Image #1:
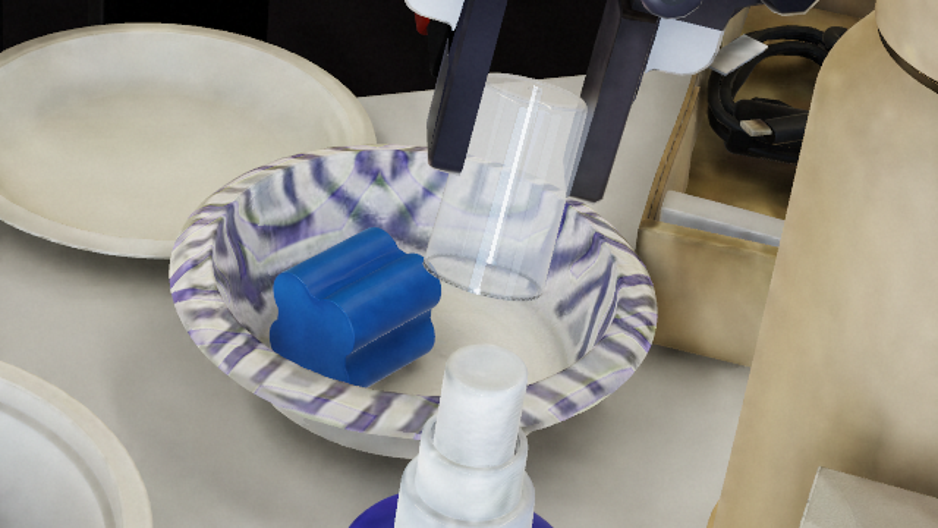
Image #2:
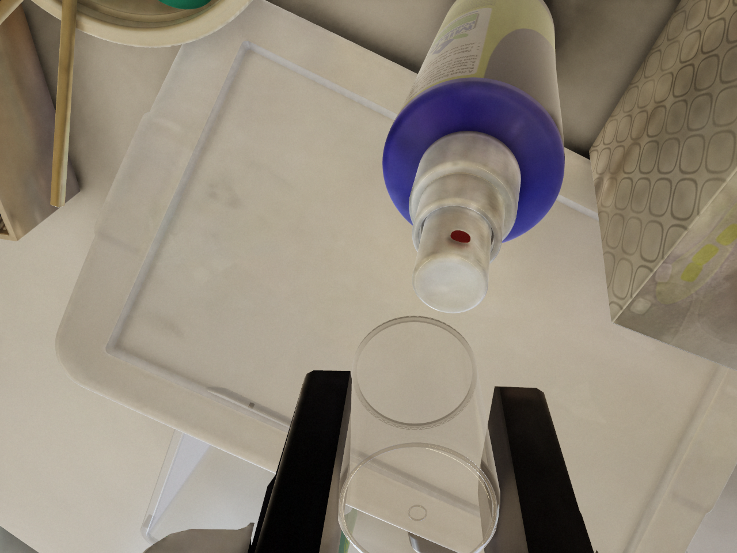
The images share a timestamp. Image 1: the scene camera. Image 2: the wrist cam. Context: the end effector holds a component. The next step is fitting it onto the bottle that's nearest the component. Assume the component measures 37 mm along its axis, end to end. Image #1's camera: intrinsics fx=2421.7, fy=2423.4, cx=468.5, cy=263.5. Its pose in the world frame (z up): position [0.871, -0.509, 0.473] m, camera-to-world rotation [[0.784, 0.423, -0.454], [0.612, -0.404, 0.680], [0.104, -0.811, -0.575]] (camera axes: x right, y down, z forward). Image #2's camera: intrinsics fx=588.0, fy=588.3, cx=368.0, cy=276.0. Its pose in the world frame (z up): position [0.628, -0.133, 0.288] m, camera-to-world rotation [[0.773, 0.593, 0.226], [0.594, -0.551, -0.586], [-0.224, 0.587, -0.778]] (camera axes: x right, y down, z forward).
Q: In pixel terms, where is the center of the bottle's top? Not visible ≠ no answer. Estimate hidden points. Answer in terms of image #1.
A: (487, 366)
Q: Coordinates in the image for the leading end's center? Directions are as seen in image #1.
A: (482, 277)
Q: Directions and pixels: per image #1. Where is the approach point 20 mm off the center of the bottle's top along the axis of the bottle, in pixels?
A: (499, 283)
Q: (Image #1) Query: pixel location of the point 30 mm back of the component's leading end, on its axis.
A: (524, 125)
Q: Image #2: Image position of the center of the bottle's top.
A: (448, 286)
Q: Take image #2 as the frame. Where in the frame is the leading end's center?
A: (414, 373)
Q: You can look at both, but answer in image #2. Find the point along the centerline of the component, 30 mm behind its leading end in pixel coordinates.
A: (416, 477)
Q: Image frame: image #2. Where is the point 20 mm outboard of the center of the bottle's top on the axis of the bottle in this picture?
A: (436, 351)
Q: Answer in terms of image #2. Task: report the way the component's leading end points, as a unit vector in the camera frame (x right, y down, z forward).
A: [0.06, -0.32, 0.95]
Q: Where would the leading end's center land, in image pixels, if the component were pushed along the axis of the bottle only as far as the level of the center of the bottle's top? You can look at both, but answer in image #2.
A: (431, 296)
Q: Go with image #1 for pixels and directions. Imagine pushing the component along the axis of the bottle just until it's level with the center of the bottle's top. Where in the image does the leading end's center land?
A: (469, 375)
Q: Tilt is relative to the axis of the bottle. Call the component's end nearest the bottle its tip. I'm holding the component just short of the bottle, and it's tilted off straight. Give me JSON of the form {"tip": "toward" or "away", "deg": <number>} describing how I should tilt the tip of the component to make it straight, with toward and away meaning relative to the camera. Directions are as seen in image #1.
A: {"tip": "away", "deg": 19.3}
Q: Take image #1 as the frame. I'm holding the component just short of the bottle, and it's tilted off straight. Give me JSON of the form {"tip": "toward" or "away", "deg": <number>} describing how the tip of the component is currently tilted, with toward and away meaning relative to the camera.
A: {"tip": "toward", "deg": 19.3}
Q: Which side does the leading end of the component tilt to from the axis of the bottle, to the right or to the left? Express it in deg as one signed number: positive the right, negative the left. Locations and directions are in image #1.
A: -7.2
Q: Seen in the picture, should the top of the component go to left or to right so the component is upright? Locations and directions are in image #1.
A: left
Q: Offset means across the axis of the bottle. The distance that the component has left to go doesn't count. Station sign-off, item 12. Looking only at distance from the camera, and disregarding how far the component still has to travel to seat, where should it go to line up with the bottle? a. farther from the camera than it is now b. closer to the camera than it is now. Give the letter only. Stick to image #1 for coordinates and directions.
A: a
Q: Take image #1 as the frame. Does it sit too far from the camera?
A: No.
